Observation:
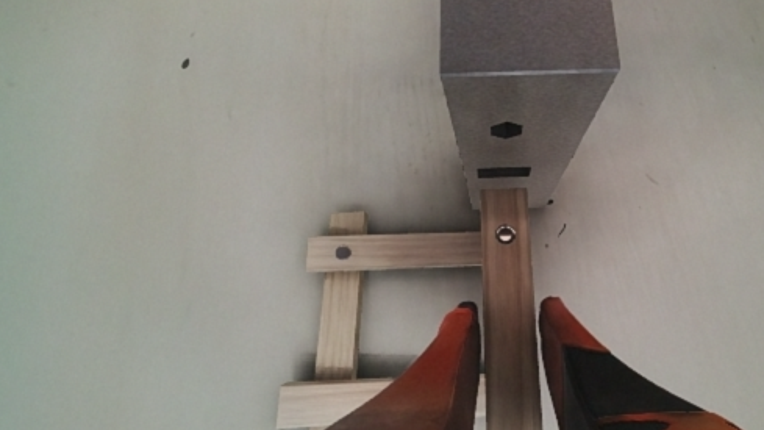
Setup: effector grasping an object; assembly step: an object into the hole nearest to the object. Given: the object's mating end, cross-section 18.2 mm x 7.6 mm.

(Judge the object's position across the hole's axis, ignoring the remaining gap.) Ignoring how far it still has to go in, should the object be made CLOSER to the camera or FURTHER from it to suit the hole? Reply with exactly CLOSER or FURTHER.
FURTHER
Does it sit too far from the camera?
No.
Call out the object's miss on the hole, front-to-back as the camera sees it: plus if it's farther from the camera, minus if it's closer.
-3.3 mm
